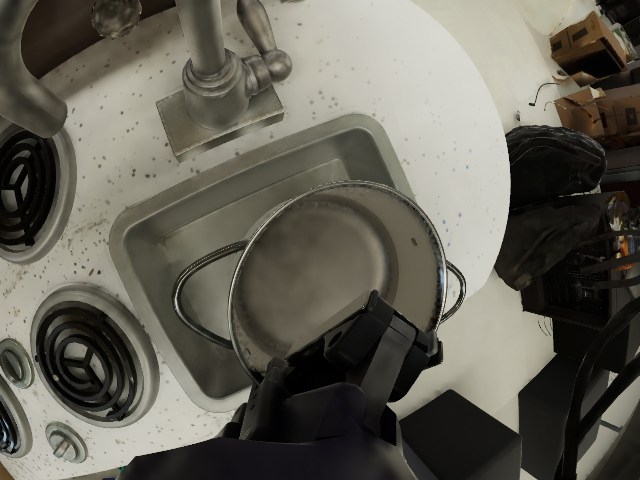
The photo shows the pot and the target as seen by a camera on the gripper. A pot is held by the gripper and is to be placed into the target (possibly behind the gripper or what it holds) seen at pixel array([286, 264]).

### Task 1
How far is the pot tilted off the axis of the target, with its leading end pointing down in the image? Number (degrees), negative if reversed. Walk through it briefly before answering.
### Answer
Leading end at [315, 280]
50 mm back along its center line: [347, 301]
If it were straight, that would be at [336, 294]
The difference has a component of 8.6 px down in the image
At about 1.8 px/mm, that's 8.6 / 1.8 = 4.8 mm
Its tail end leans asin(4.8 / 50) = 6° that way, so its leading end points up in the image
Answer: -6
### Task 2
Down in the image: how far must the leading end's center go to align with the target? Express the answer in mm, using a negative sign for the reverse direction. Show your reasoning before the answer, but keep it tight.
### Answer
Leading end at [315, 280], target at [286, 264]
Gap along the axis ≈ 28.3 mm
Pushed straight in, it lands at [307, 274]
Its miss has a component of 11.2 px down in the image
Scale that way ≈ 1.27 px/mm
Offset = 11.2 / 1.27 = 8.8 mm
Answer: -8.8
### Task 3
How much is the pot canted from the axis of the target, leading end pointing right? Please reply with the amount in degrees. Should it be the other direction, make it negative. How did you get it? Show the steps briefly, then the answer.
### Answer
Leading end at [315, 280]
50 mm back along its center line: [347, 301]
If it were straight, that would be at [336, 294]
The difference has a component of 10.8 px right
At about 1.76 px/mm, that's 10.8 / 1.76 = 6.1 mm
Its tail end leans asin(6.1 / 50) = 7° that way, so its leading end points left
Answer: -7
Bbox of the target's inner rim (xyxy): [118, 123, 434, 403]
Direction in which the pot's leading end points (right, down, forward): [-0.36, -0.11, 0.93]
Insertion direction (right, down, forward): [-0.24, -0.02, 0.97]
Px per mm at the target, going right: 1.3
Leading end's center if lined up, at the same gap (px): [292, 268]
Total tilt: 9°
